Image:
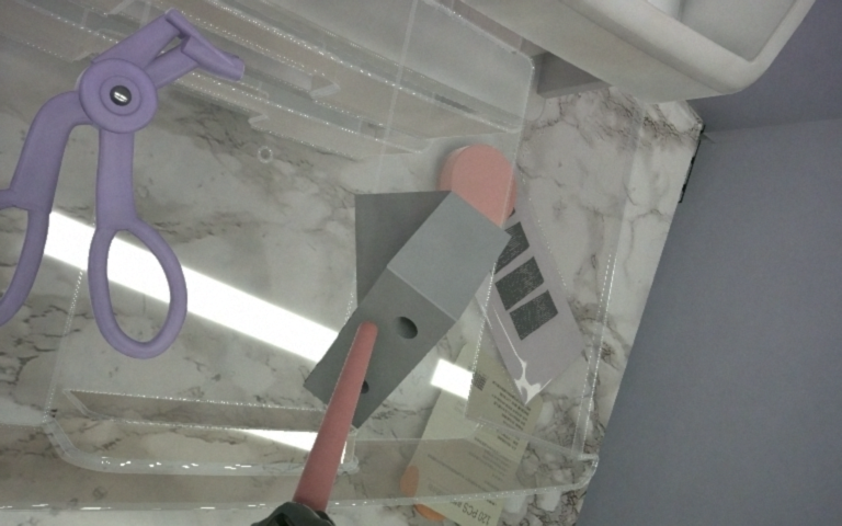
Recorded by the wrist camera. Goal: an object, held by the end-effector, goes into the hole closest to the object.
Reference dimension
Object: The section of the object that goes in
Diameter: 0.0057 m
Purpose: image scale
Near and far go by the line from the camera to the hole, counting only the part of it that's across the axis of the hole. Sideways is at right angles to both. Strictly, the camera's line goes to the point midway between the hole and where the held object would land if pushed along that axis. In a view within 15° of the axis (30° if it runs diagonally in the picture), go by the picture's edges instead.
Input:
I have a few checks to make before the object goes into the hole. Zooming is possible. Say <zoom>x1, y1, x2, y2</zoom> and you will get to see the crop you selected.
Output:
<zoom>250, 260, 460, 470</zoom>
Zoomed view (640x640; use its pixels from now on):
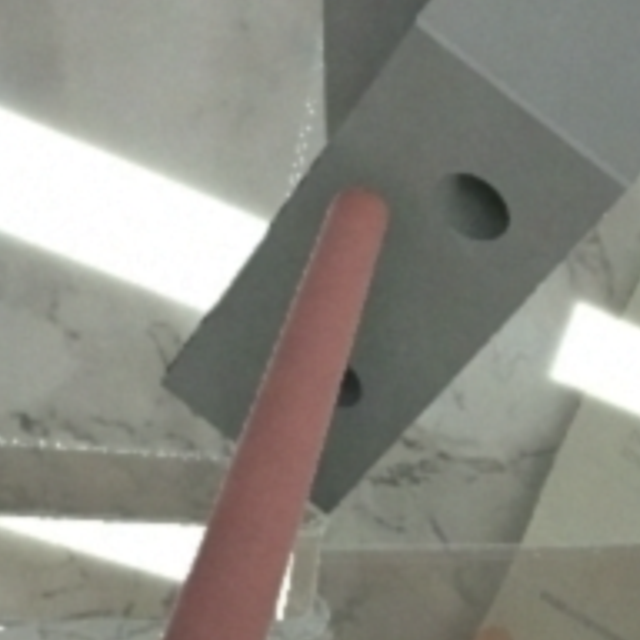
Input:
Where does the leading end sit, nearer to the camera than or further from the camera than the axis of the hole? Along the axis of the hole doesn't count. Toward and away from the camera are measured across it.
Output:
further
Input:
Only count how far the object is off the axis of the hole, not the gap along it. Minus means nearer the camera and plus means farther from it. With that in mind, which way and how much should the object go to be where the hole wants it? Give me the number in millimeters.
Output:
-4.2 mm
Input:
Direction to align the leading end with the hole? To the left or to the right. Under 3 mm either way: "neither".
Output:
right
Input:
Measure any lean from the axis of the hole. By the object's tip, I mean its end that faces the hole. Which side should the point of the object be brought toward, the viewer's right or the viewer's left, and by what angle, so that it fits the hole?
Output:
The viewer's right, 15°
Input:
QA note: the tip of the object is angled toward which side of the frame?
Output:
Left
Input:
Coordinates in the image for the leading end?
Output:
(362, 203)
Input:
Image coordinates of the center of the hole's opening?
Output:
(471, 207)
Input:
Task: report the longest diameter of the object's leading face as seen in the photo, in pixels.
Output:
59
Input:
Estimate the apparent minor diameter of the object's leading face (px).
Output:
40
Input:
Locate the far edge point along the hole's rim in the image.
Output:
(453, 229)
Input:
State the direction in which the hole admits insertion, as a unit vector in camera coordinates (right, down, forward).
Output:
[0.42, -0.52, 0.75]
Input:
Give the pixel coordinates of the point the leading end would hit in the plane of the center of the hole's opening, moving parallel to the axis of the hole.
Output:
(380, 181)
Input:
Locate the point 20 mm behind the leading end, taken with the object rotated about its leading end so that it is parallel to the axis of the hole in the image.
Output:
(231, 367)
